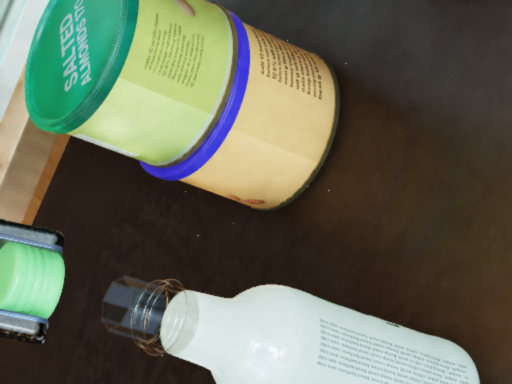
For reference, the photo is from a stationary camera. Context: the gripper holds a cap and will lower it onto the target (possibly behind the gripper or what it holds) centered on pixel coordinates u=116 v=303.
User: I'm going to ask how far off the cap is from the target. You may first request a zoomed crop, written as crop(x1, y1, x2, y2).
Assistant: crop(0, 154, 230, 384)
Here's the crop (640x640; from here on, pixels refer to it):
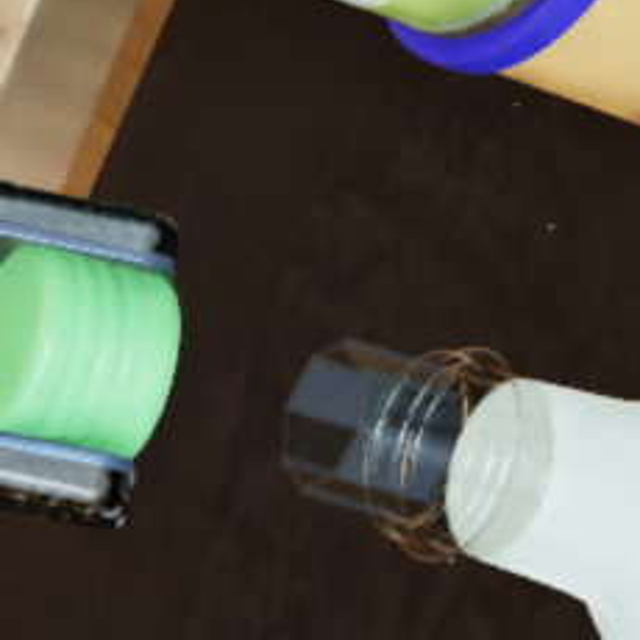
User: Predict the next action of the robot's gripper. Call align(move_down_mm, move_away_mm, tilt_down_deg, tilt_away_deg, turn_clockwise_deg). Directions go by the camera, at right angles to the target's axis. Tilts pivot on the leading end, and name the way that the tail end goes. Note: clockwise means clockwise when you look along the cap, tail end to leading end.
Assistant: align(-1.7, -2.9, -2, -6, 0)
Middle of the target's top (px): (324, 415)
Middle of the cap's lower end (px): (134, 372)
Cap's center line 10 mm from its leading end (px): (60, 352)
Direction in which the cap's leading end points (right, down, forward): [0.83, 0.27, 0.48]
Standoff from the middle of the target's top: 26.0 mm
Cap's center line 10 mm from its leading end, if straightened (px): (64, 351)
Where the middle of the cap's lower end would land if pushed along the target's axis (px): (309, 424)
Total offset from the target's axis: 3.3 mm
